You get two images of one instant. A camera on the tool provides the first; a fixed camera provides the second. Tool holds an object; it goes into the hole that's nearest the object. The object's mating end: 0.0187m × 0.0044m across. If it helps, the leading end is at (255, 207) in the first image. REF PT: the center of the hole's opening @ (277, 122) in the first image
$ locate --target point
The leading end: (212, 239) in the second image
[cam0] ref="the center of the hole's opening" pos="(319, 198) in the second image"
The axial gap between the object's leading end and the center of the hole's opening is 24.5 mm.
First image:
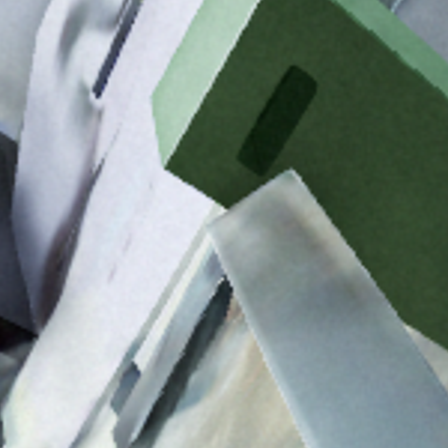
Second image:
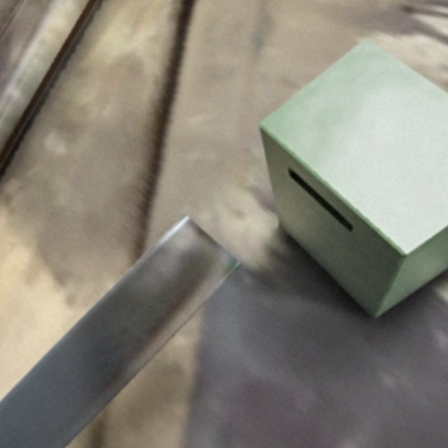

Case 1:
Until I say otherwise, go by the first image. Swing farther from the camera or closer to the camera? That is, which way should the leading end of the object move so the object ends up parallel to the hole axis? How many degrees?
3° closer
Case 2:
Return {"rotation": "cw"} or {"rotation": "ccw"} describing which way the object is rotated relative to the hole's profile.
{"rotation": "cw"}
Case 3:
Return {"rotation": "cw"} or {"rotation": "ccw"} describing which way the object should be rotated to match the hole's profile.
{"rotation": "ccw"}
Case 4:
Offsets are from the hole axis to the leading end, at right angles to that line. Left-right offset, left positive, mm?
7.4 mm
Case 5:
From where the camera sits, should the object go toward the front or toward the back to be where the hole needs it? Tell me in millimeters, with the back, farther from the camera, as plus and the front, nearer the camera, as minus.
-2.1 mm
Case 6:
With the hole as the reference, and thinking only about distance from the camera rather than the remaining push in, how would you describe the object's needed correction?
Closer to the camera
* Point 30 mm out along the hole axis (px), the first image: (301, 204)
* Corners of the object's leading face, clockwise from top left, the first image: (202, 226), (292, 166), (307, 190), (219, 248)
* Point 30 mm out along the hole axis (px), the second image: (214, 277)
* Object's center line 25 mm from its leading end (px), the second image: (140, 312)
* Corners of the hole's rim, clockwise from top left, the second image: (287, 165), (353, 225), (352, 233), (288, 175)
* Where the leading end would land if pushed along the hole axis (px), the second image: (297, 173)
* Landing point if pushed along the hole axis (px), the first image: (238, 140)
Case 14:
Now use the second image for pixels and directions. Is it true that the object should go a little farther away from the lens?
Yes
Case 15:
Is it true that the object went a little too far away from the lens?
No
